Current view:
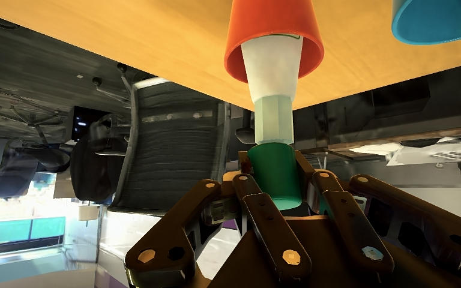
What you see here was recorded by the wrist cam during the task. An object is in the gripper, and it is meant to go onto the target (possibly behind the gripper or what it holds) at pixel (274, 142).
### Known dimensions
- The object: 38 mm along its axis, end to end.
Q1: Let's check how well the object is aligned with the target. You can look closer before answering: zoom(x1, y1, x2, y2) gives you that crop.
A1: zoom(220, 110, 340, 230)
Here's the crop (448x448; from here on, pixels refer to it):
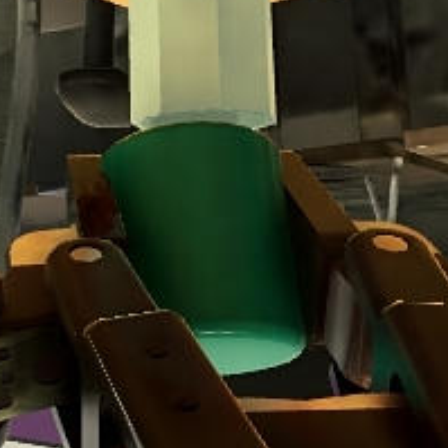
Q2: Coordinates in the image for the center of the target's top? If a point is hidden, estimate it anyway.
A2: (203, 123)
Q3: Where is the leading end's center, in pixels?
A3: (186, 159)
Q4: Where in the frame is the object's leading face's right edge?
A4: (278, 151)
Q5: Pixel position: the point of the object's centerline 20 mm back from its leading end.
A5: (197, 257)
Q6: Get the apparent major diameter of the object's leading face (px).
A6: 182
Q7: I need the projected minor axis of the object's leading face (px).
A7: 77
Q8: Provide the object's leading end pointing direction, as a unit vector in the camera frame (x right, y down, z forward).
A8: [-0.01, -0.88, 0.47]
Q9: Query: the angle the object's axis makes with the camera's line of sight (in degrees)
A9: 65
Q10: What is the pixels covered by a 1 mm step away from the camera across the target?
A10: 1.0
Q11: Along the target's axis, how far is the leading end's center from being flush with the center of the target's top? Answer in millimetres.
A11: 8 mm
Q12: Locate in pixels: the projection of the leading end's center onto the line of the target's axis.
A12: (205, 163)
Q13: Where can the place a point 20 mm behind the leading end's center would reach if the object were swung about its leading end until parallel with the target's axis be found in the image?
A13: (190, 263)
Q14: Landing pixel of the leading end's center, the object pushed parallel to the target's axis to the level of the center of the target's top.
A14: (185, 118)
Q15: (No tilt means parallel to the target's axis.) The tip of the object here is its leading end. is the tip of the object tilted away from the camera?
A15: yes
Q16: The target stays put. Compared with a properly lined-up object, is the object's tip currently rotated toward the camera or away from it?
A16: The tip is rotated 17° away from the camera.
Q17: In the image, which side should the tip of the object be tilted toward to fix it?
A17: Right
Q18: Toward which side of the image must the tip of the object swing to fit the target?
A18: Right
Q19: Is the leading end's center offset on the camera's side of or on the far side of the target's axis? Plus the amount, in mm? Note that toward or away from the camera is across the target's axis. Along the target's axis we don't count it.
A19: Can't tell exactly from this view: probably between 13 mm to the camera's side and 3 mm to the camera's side. A closer look or another angle would help.
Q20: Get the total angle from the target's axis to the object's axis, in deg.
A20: 17
